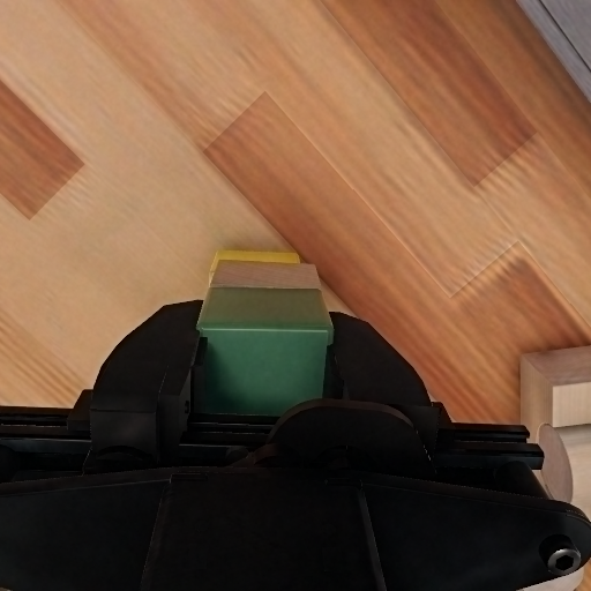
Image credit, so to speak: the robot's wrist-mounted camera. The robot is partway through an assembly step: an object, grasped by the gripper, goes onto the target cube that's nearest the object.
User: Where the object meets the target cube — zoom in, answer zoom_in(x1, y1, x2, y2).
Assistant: zoom_in(160, 220, 370, 430)
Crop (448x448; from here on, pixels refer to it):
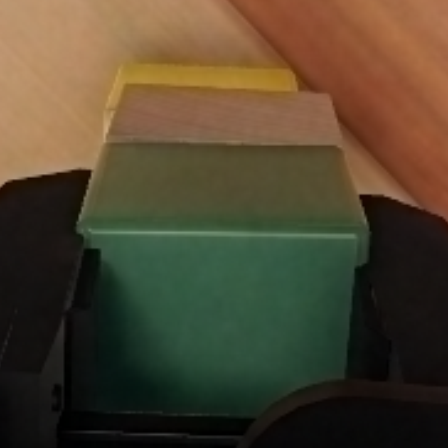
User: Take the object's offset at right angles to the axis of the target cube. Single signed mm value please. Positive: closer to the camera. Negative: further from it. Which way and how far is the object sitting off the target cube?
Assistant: 2.5
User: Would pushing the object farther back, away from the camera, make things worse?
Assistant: No
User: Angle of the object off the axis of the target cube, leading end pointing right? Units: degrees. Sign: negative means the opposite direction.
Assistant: -0.6
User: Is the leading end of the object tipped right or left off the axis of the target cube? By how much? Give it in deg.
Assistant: 0.6° left
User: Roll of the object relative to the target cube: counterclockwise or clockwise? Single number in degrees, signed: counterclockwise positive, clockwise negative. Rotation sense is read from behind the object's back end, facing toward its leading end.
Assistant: 1.9
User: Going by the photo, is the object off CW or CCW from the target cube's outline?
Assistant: It's off 1.9° CCW.
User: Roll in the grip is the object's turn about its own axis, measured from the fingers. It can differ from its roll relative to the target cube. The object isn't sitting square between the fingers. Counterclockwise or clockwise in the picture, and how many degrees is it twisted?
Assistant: Counterclockwise, 2.0°
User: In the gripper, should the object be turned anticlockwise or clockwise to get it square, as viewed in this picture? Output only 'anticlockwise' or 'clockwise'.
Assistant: clockwise
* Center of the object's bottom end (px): (221, 257)
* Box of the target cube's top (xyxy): [98, 135, 347, 363]
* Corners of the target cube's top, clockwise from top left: (104, 135), (347, 148), (330, 363), (98, 353)
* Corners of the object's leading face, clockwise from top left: (98, 138), (346, 142), (335, 368), (101, 366)
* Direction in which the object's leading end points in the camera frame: [-0.05, -0.30, 0.95]
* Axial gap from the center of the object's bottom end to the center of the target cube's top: 8.2 mm
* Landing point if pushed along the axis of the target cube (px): (221, 234)
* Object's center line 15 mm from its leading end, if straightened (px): (219, 306)
